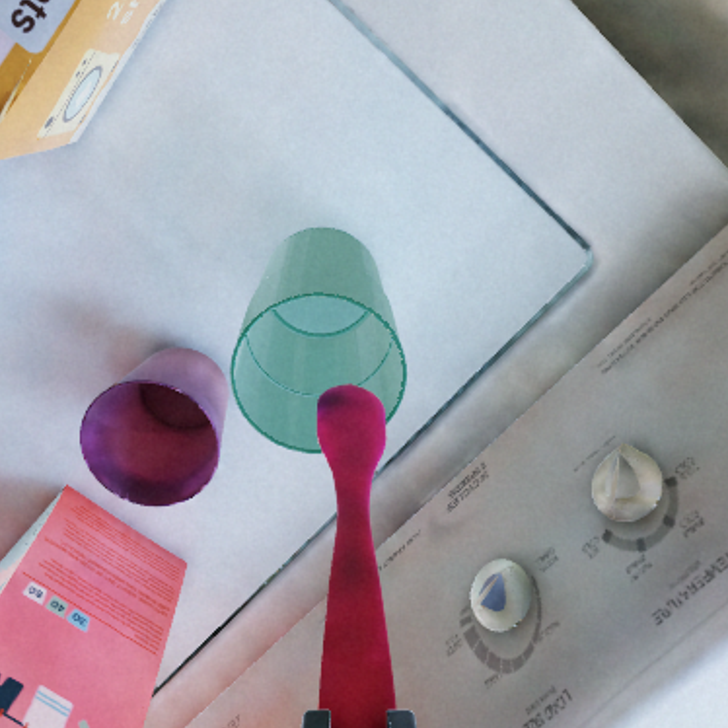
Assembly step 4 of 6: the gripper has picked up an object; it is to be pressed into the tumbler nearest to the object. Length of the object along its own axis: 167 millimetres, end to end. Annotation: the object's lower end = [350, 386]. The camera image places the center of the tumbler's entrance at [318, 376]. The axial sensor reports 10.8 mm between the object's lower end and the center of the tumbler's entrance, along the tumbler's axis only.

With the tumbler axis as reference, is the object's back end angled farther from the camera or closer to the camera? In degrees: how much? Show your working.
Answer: Leading end at [350, 386]
50 mm back along its center line: [352, 463]
If it were straight, that would be at [354, 446]
The difference has a component of 17.7 px farther from the camera
At about 2.41 px/mm, that's 17.7 / 2.41 = 7.3 mm
Its back end leans asin(7.3 / 50) = 8° that way, so its leading end points closer to the camera
Final answer: farther, 8 degrees
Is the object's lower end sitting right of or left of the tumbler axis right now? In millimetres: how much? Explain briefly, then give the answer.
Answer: Leading end at [350, 386], tumbler at [318, 376]
Gap along the axis ≈ 10.8 mm
Pushed straight in, it lands at [349, 375]
Its miss has a component of 31.2 px right
Scale that way ≈ 2.28 px/mm
Offset = 31.2 / 2.28 = 13.7 mm
Final answer: right, 13.7 mm
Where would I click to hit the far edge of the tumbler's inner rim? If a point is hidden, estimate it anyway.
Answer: [320, 450]
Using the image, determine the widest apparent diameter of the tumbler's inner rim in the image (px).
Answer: 168 px
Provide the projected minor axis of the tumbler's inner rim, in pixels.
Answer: 151 px
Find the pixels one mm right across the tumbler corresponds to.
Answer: 2.3
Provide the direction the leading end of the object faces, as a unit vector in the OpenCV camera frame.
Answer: [0.00, -0.48, 0.88]
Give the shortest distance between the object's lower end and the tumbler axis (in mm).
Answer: 13.7 mm
